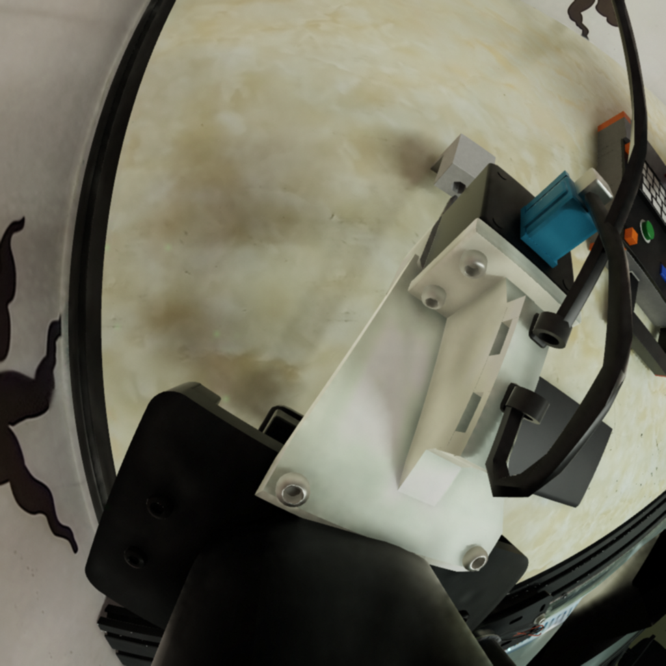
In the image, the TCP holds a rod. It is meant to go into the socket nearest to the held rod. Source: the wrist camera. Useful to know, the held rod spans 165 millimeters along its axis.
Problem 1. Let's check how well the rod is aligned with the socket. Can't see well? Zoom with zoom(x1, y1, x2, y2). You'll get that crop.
zoom(400, 150, 500, 250)
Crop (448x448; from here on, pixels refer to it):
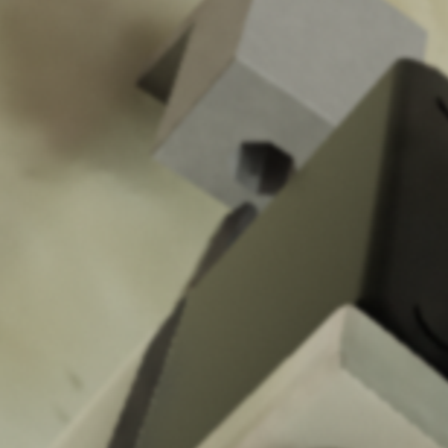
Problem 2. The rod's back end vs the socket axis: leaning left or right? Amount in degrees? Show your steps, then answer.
Leading end at (251, 206)
10 mm back along its center line: (220, 266)
If it were straight, that would be at (236, 259)
The difference has a component of 14.3 px left
At about 8.43 px/mm, that's 14.3 / 8.43 = 1.7 mm
Its back end leans asin(1.7 / 10) = 10° that way, so its leading end points right
So: left, 10°
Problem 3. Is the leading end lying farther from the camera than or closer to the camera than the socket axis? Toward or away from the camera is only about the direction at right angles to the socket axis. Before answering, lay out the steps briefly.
Leading end at (251, 206), socket at (263, 168)
Gap along the axis ≈ 5.0 mm
Pushed straight in, it lands at (258, 181)
Its miss has a component of 13.4 px farther from the camera
Scale that way ≈ 5.97 px/mm
Offset = 13.4 / 5.97 = 2.2 mm
So: farther
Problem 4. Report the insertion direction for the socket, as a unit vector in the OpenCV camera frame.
[0.39, -0.87, 0.31]
